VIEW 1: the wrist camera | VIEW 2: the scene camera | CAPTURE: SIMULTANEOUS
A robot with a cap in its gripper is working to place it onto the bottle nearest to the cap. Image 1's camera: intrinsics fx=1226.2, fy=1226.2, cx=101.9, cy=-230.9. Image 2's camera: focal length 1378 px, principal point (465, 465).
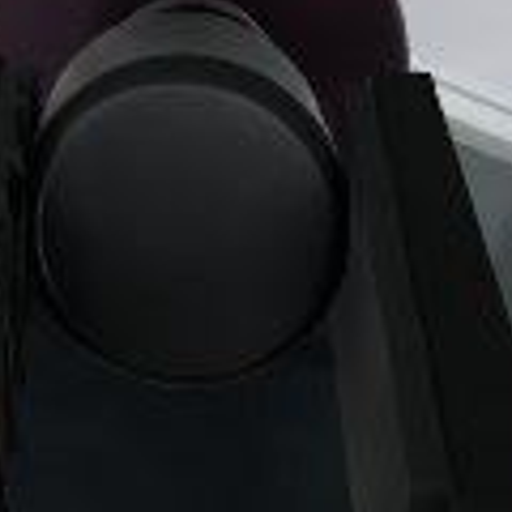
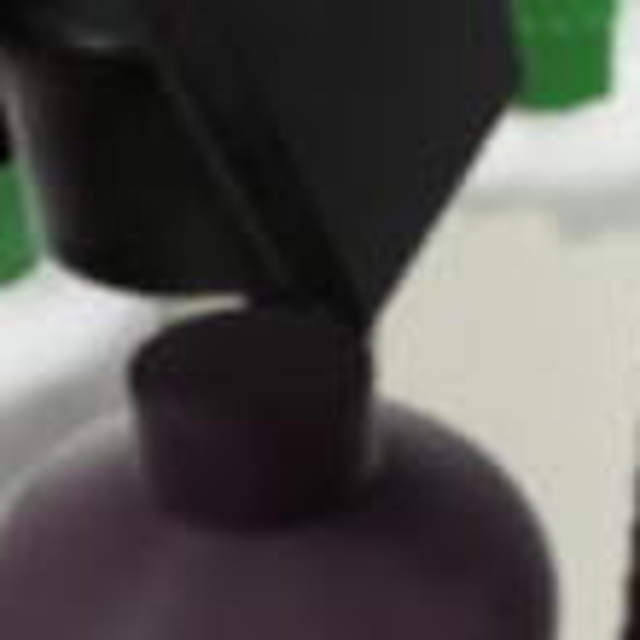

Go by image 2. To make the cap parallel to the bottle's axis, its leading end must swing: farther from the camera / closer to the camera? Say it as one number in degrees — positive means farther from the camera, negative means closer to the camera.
-3
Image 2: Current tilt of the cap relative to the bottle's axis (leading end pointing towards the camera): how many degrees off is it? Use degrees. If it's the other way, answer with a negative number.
-3
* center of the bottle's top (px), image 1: (191, 103)
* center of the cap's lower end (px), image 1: (181, 152)
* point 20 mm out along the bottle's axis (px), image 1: (195, 141)
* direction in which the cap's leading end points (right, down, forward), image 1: [0.05, -0.02, 1.00]
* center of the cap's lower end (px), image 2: (215, 204)
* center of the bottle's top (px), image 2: (252, 366)
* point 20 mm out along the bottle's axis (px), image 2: (238, 191)
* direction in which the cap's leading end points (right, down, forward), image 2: [0.00, 0.77, 0.64]
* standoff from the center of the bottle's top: 18.9 mm
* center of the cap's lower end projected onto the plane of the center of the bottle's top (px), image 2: (230, 369)
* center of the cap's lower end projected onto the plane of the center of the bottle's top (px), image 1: (179, 115)
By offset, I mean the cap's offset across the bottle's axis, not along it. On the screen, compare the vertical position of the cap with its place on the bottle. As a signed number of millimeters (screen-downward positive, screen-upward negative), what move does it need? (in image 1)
-1.6 mm
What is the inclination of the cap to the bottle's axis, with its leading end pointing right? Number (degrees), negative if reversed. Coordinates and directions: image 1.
0
